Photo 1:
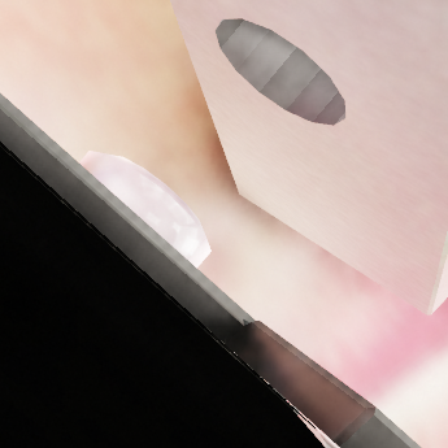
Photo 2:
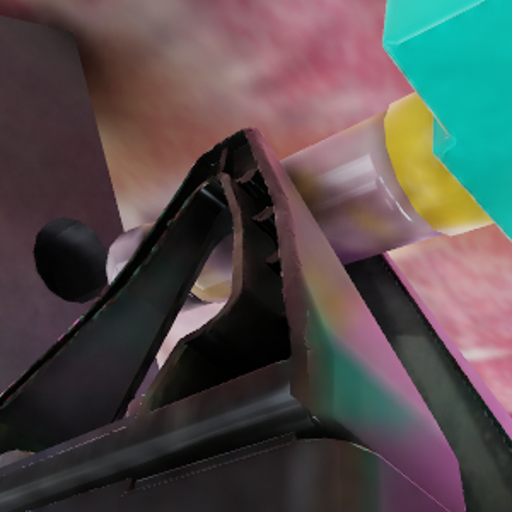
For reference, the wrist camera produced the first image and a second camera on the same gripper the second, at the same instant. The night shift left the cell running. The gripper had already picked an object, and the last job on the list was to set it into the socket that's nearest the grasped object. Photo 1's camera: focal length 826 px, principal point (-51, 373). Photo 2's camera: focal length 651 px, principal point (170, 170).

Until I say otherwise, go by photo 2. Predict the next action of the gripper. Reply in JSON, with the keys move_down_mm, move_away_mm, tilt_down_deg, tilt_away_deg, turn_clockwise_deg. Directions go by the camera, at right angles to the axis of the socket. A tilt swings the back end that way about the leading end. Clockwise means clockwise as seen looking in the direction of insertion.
{"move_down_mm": -11.2, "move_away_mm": 6.9, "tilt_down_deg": -3, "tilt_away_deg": 2, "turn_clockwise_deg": 0}
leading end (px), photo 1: (155, 194)
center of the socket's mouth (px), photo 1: (278, 73)
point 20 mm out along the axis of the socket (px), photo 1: (185, 184)
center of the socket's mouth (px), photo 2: (72, 259)
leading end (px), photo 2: (140, 277)
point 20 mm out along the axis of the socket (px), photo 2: (121, 231)
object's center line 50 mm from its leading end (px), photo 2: (329, 204)
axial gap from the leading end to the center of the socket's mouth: 25.9 mm
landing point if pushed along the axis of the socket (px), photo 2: (74, 310)
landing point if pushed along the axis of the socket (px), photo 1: (289, 33)
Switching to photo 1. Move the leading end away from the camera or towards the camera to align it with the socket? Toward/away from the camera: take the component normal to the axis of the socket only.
away
